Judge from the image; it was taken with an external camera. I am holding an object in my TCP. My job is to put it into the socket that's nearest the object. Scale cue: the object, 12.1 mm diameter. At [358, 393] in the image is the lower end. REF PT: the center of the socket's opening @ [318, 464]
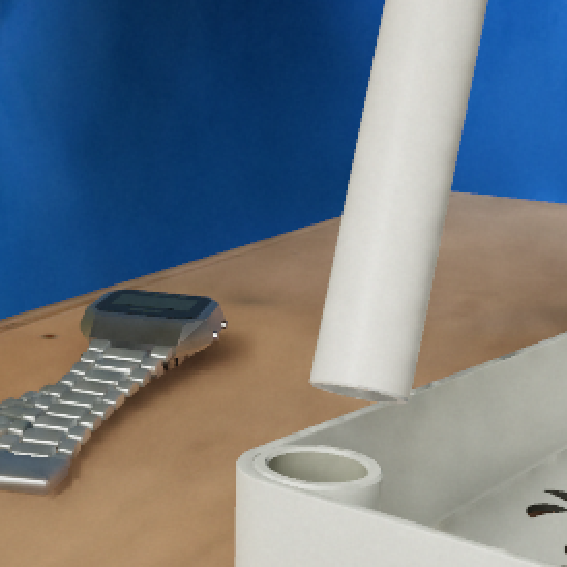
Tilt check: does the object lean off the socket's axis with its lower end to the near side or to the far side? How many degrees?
near side, 21°

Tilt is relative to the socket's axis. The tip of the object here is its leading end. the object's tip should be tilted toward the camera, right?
no

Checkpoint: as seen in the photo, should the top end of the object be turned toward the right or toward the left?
left

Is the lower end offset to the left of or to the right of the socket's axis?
right

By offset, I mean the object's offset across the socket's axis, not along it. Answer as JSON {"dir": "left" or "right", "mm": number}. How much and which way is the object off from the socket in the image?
{"dir": "right", "mm": 4}

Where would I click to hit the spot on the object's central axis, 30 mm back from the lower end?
[406, 150]

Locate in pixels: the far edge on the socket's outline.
[320, 449]

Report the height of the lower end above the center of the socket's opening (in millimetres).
10 mm

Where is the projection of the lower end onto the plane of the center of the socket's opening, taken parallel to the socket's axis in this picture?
[351, 470]
